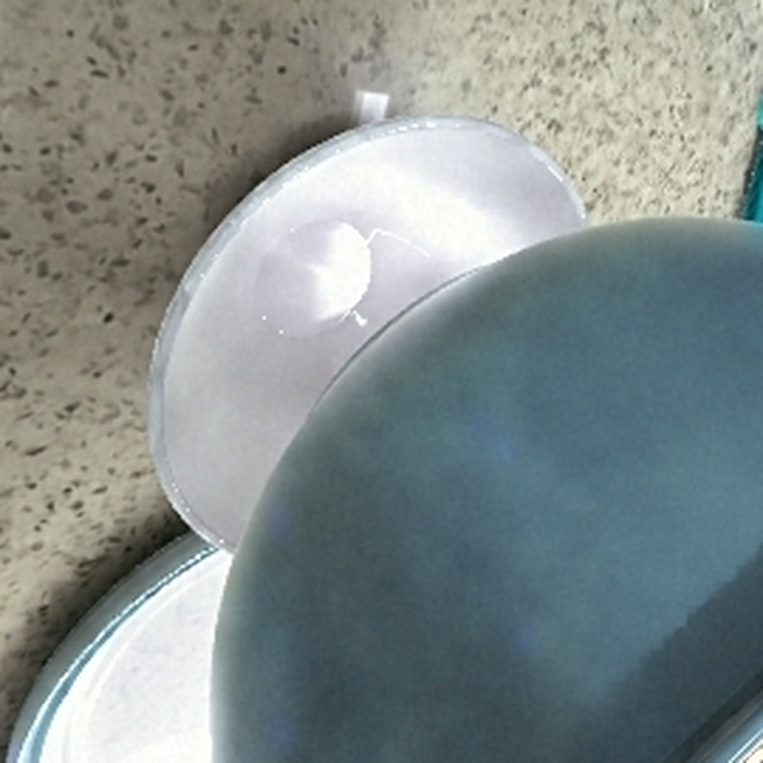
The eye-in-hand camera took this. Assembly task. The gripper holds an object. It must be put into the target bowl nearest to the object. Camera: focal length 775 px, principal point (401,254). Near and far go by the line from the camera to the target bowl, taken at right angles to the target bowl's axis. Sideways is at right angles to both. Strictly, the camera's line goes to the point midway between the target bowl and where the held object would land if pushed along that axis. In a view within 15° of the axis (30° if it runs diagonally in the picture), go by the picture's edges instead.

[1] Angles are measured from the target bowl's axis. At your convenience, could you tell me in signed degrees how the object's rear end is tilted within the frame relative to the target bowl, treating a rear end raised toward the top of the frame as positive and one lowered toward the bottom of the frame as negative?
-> -6°

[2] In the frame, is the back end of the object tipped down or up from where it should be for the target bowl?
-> down

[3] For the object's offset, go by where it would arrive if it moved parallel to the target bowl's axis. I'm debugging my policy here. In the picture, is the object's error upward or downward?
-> Upward

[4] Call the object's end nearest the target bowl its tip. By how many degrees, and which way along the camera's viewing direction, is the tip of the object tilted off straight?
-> 17° toward the camera

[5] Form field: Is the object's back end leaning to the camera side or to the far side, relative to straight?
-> The back end leans 17° to the far side.

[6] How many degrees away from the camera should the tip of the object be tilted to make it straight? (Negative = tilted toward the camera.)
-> 17°

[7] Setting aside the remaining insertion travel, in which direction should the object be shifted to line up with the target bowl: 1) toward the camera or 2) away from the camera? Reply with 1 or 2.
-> 2
